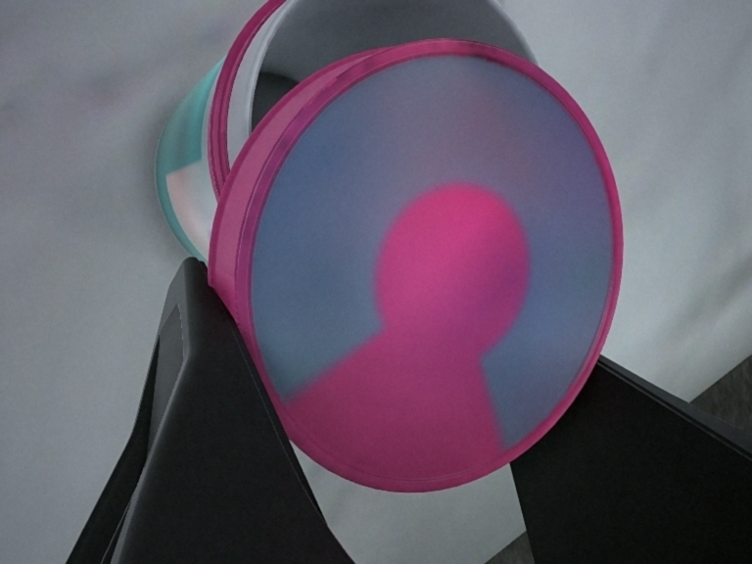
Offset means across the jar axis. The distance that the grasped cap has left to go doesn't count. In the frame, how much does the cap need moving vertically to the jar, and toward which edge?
22.1 mm, toward the top edge
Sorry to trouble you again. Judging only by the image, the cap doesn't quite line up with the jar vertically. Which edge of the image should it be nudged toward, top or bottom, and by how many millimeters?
Top, 22.1 mm
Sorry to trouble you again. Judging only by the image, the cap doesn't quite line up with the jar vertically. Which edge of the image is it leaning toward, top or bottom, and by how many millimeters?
Bottom, 22.1 mm
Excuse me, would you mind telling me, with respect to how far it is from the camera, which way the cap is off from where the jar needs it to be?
Too near the camera
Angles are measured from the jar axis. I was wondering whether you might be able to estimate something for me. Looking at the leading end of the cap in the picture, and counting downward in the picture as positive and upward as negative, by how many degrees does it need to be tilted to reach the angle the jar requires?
+5.1°
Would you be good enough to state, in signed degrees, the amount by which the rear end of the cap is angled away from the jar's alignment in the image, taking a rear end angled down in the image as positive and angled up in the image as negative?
+5.1°
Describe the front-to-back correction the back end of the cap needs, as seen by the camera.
Leaning away from the camera
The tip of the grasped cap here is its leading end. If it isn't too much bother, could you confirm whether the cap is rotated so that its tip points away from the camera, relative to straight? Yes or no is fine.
Yes
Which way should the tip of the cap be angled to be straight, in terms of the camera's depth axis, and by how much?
Toward the camera, 1.7°
